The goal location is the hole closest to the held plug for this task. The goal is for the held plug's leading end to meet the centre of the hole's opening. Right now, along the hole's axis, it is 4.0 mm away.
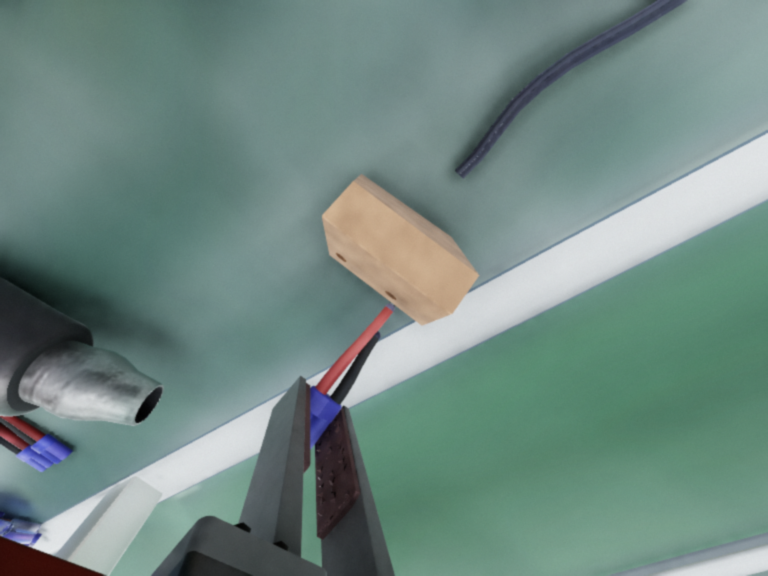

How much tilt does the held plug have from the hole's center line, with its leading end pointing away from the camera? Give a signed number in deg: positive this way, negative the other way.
-1
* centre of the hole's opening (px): (390, 295)
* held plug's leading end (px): (392, 304)
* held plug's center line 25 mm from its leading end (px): (362, 344)
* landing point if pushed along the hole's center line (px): (397, 298)
